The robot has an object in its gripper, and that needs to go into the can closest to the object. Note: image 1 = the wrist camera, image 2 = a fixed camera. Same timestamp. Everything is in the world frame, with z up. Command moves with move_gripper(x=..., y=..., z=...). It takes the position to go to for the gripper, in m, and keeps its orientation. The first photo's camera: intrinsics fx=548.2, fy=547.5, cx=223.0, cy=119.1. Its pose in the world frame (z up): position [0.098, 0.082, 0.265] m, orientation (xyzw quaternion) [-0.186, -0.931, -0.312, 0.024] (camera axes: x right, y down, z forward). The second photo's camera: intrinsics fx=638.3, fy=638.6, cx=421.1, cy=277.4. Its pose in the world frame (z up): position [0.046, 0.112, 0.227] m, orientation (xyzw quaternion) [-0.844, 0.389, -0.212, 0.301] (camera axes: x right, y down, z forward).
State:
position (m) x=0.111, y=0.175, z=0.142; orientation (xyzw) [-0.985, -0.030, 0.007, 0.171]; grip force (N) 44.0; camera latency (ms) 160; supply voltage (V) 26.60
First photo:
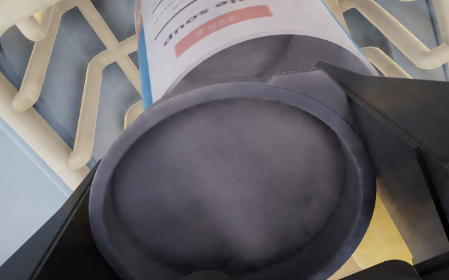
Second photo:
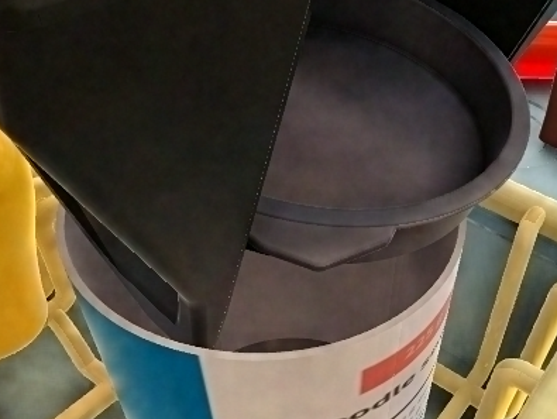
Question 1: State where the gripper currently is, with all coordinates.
x=0.111, y=0.175, z=0.142
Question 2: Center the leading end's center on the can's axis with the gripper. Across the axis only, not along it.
move_gripper(x=0.098, y=0.172, z=0.142)
